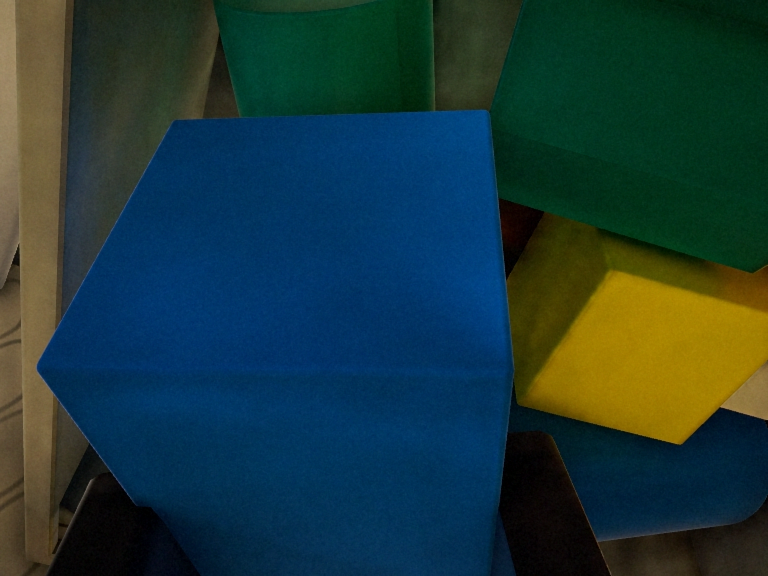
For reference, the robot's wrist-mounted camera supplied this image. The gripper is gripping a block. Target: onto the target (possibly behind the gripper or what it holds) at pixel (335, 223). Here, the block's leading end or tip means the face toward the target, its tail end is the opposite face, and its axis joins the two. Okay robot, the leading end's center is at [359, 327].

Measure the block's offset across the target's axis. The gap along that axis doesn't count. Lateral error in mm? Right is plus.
5.4 mm
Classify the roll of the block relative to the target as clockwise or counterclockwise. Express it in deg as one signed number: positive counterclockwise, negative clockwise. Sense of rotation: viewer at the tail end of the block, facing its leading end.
-1
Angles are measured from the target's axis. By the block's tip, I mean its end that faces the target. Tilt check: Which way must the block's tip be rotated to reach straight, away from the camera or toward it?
The tip must be rotated 5° away from the camera.
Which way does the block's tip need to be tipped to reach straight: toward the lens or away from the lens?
Away from the lens, by 5°.
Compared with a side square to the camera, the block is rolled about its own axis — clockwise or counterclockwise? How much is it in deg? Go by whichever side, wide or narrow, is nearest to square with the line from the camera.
Counterclockwise, 10°
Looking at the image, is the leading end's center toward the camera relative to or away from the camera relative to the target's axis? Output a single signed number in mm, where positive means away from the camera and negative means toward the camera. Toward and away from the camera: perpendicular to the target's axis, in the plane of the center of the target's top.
0.1
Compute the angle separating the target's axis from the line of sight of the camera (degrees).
36°
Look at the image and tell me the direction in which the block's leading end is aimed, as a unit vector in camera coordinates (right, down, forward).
[0.06, -0.71, 0.70]
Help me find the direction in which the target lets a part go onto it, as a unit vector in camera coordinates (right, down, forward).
[0.06, -0.65, 0.76]
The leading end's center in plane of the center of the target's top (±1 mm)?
No
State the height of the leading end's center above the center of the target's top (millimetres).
20.6 mm
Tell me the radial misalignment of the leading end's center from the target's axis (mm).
5.4 mm
